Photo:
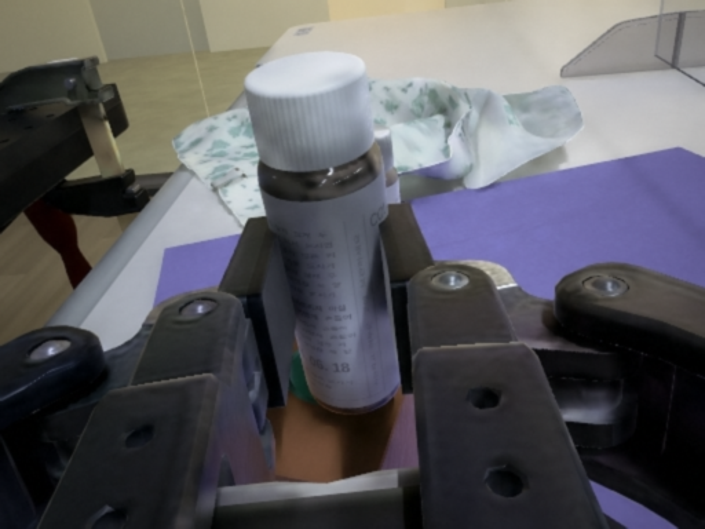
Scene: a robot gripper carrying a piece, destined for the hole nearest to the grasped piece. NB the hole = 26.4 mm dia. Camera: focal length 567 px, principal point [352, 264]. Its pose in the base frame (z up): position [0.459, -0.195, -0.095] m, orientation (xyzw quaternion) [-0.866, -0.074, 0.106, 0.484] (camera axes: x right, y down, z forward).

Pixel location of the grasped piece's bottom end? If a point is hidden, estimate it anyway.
[355, 379]
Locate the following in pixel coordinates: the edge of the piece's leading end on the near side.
[362, 416]
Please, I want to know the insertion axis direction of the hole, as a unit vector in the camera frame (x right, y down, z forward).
[0.11, 0.85, 0.51]
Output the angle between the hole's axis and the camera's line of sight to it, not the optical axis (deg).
49.5 deg
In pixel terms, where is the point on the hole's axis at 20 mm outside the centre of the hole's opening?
[326, 308]
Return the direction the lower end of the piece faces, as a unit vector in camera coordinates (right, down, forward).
[0.12, 0.79, 0.60]
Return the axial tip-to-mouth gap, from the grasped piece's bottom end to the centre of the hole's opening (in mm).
8 mm
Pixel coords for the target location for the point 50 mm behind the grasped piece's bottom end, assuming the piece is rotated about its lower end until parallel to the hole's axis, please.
[329, 197]
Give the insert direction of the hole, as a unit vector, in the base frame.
[0.00, 0.00, -1.00]
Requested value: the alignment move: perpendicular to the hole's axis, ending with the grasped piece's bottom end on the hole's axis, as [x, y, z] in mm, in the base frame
[-9.3, 12.6, 0.0]
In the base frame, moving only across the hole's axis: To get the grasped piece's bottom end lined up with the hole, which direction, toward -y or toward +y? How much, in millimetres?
+y, 13 mm
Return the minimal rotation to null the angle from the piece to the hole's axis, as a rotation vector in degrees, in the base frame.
[-6, -1, 0]
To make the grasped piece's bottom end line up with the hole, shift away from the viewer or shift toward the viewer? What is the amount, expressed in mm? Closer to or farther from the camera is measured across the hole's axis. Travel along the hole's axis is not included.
away, 15 mm
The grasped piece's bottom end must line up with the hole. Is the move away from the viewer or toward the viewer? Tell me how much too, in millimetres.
away, 15 mm
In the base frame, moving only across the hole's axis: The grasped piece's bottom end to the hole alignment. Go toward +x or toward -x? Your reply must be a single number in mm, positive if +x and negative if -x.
-9
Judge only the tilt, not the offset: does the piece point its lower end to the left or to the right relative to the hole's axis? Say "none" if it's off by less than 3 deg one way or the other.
none
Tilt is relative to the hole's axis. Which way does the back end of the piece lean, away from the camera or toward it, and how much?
Toward the camera, 6.0 degrees.
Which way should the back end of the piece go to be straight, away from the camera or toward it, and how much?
Away from the camera, 6.0 degrees.
